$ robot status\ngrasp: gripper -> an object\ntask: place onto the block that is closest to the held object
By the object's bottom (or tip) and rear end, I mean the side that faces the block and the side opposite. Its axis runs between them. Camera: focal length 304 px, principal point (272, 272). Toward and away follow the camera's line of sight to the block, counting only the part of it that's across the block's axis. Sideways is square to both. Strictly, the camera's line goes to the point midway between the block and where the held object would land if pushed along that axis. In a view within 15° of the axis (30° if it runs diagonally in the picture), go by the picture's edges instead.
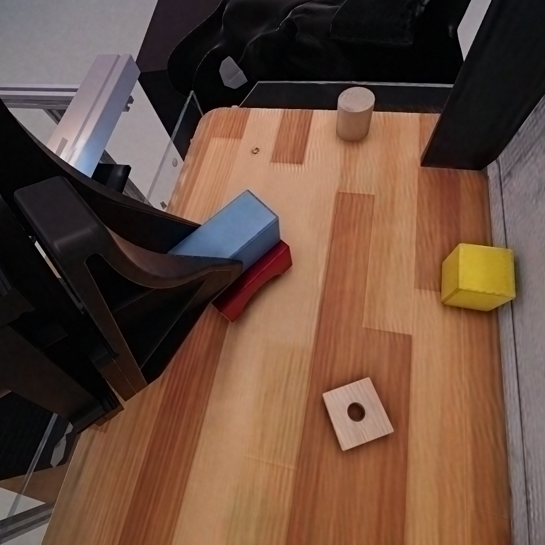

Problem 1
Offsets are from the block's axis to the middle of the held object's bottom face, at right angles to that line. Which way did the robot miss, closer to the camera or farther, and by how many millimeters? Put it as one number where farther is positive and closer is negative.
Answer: +6.9 mm

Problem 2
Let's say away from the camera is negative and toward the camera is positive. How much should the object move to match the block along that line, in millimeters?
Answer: +6.9 mm

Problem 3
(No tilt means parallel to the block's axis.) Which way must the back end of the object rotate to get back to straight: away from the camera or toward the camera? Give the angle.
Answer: Away from the camera, 3°

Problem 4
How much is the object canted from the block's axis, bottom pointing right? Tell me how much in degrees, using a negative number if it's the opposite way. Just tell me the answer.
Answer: -3

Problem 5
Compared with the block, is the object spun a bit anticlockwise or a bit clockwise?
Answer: clockwise

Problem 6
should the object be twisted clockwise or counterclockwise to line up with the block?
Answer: counterclockwise
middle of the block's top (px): (240, 263)
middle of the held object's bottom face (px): (232, 255)
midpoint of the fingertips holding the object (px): (224, 248)
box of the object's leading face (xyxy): [182, 213, 281, 302]
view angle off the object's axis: 27°
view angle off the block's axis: 28°
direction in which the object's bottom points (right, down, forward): [0.07, 0.36, 0.93]
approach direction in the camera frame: [0.13, 0.38, 0.91]
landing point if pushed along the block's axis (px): (233, 257)
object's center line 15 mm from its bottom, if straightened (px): (226, 244)
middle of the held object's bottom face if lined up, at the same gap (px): (239, 262)
